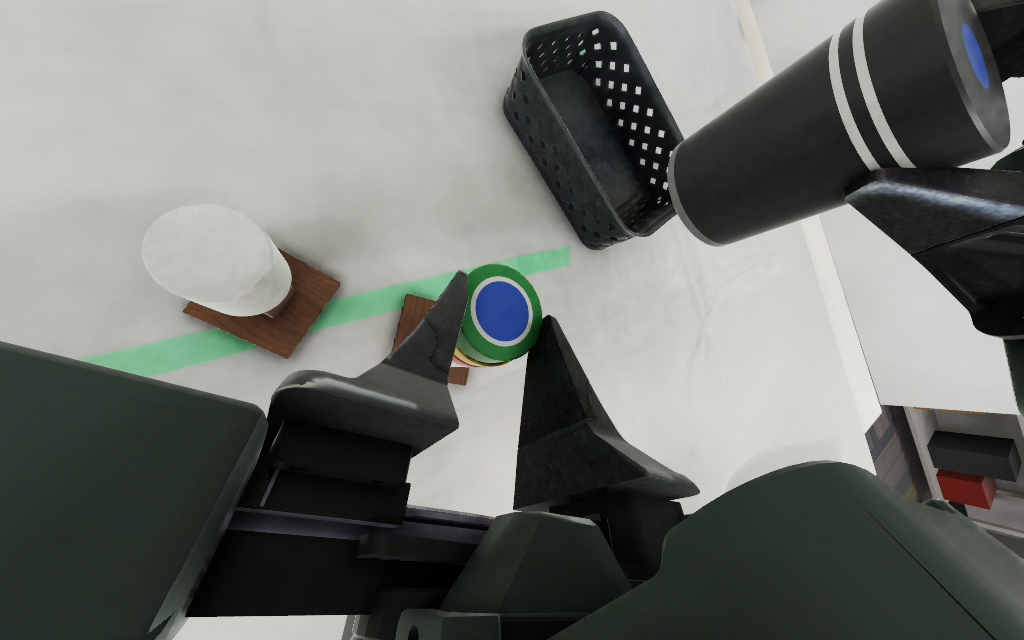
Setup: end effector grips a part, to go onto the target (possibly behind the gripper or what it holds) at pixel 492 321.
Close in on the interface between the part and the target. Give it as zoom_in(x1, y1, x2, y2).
zoom_in(400, 260, 590, 450)
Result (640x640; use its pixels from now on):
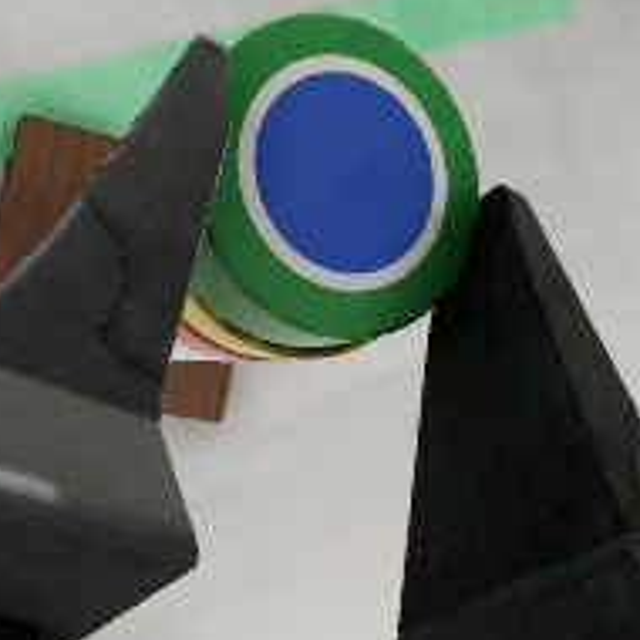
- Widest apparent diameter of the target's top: 304 px
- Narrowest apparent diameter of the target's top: 276 px
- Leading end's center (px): [298, 191]
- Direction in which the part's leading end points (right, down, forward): [-0.52, 0.18, 0.84]
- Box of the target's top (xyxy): [164, 58, 444, 358]
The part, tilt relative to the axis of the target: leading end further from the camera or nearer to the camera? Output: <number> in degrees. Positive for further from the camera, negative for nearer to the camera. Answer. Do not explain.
-7
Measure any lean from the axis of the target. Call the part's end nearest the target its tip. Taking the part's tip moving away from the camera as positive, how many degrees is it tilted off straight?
-7°
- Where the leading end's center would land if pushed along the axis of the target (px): [291, 194]
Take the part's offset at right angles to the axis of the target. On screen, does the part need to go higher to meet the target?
No
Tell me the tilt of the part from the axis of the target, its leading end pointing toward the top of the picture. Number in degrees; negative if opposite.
-1
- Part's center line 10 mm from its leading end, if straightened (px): [328, 180]
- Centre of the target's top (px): [311, 206]
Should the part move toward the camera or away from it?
away
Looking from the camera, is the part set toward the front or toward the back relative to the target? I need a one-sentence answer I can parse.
It is set toward the front.
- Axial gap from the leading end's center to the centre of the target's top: 2.9 mm
